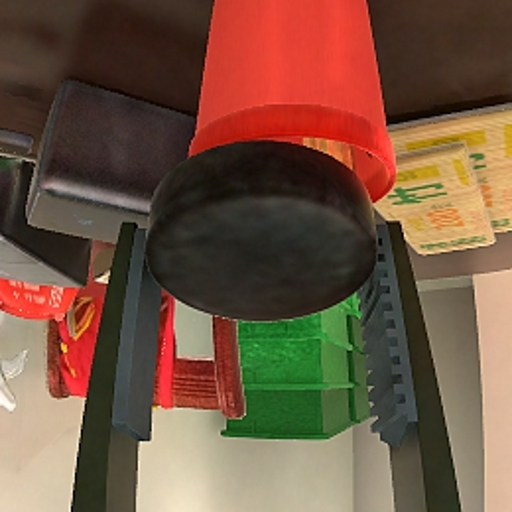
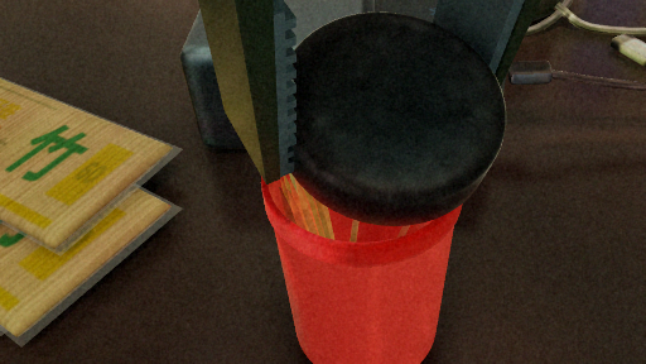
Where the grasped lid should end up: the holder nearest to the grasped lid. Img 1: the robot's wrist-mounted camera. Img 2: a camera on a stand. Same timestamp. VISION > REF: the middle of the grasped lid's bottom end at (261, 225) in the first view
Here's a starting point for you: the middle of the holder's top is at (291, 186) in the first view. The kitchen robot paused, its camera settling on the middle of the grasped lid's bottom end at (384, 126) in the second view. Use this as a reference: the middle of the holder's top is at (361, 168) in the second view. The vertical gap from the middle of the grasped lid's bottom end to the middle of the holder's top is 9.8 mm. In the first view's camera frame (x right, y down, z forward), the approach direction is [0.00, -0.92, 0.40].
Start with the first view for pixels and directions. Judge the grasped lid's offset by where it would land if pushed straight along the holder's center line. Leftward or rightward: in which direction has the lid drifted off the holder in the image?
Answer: Leftward
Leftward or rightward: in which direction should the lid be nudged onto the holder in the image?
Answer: Rightward
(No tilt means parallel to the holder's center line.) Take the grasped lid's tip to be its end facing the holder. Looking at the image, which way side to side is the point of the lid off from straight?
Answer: Left
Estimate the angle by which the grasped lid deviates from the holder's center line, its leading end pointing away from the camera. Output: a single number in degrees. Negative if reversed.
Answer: 20
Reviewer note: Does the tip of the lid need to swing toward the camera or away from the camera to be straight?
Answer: The tip needs to swing 20° toward the camera.
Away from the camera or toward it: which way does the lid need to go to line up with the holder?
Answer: toward
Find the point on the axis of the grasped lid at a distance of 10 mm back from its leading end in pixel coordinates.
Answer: (261, 260)
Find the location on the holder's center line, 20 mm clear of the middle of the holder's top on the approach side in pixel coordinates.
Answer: (292, 267)
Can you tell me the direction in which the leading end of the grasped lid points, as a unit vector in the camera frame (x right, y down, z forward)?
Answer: [-0.04, -0.73, 0.69]
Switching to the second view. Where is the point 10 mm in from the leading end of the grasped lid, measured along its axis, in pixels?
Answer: (392, 102)
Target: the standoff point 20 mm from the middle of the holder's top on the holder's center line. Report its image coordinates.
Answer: (360, 103)
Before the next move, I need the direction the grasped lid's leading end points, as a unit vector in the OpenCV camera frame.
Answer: [-0.09, 0.47, 0.88]
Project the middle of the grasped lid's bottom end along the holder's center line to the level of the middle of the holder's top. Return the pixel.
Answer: (384, 156)
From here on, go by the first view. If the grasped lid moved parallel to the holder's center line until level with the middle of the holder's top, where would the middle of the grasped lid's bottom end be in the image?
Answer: (262, 187)
